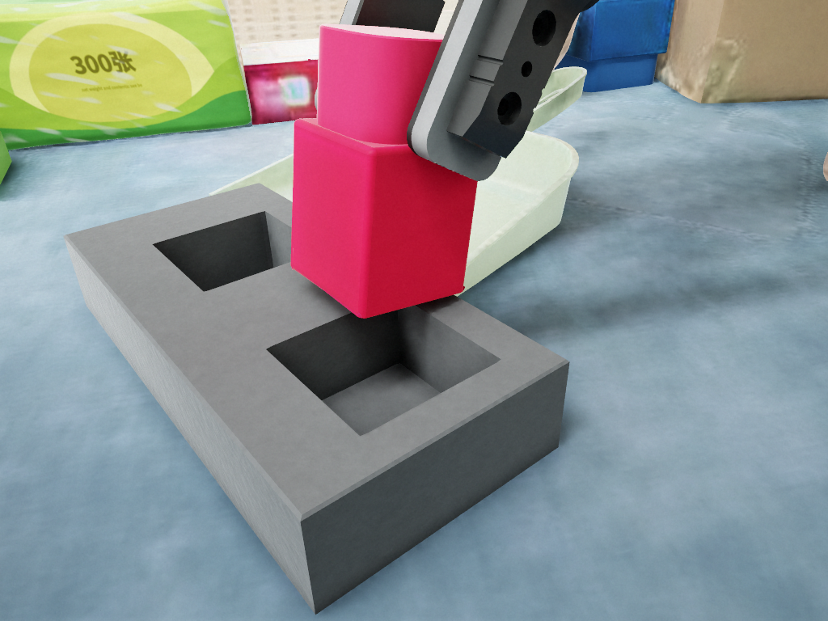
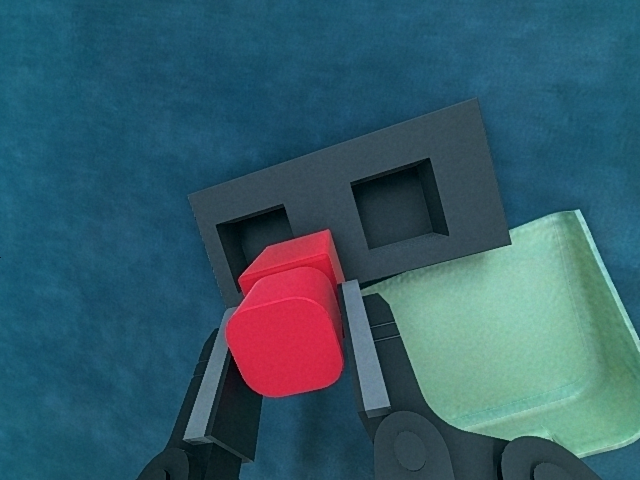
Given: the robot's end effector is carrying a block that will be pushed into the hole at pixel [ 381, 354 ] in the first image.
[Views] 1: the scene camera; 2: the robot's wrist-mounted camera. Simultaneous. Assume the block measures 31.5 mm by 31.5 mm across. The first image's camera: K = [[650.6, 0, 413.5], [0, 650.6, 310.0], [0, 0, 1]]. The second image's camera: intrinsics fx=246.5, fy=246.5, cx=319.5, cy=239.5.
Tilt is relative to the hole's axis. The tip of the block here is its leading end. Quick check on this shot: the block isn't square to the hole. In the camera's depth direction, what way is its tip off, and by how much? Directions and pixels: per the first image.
Toward the camera, 5.2°
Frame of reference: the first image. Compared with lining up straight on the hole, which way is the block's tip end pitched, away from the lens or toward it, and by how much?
Toward the lens, 5.2°
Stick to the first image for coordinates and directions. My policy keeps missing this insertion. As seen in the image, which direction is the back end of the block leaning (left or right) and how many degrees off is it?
Right, 6.7 degrees
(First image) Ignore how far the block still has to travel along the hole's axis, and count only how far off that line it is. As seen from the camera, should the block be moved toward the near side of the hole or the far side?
near
